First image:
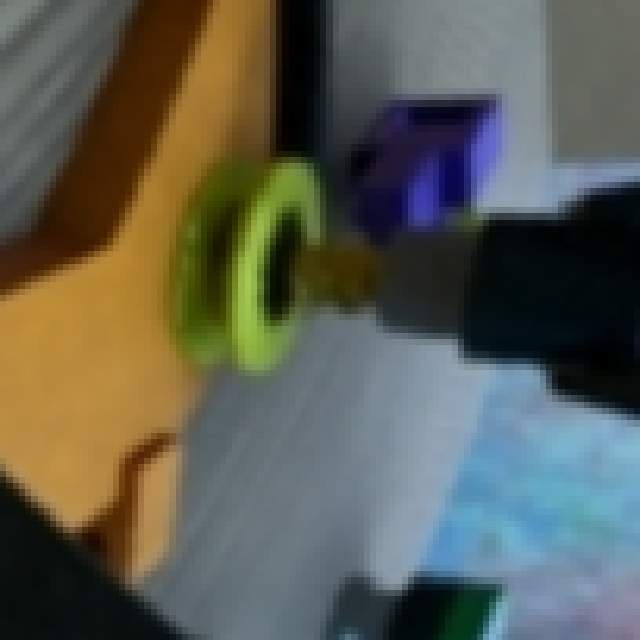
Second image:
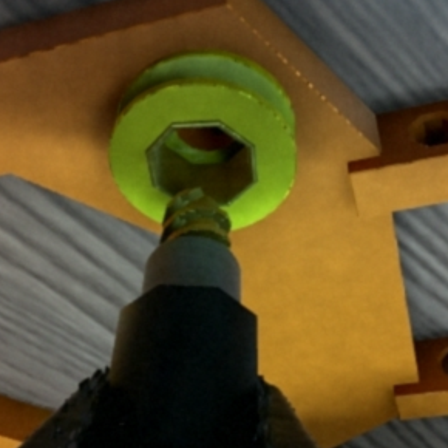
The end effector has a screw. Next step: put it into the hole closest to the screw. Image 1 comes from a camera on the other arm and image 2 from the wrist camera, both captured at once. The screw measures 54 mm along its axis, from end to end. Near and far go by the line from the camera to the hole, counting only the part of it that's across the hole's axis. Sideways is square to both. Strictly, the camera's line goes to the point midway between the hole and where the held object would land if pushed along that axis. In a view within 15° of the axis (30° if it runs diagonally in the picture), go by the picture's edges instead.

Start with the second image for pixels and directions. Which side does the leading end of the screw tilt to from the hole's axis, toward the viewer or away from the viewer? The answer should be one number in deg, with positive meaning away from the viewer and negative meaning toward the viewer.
1

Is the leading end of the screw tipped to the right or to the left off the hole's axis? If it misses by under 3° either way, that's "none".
none

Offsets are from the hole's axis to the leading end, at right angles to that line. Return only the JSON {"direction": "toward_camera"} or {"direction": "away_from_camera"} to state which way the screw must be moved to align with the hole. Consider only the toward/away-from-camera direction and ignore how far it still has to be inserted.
{"direction": "toward_camera"}

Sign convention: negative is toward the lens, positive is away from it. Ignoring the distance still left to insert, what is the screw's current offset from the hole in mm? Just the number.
6.2
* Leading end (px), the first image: [299, 267]
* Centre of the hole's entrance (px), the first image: [285, 267]
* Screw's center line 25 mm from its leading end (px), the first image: [460, 284]
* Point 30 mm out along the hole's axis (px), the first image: [470, 283]
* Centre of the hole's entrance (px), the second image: [201, 167]
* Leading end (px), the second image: [197, 209]
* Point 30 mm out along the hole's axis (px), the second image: [188, 293]
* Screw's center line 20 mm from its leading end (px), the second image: [191, 291]
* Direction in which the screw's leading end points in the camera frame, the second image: [0.03, -0.70, 0.71]
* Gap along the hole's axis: 0.46 cm
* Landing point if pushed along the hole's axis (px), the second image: [199, 193]
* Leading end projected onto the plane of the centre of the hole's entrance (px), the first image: [272, 264]
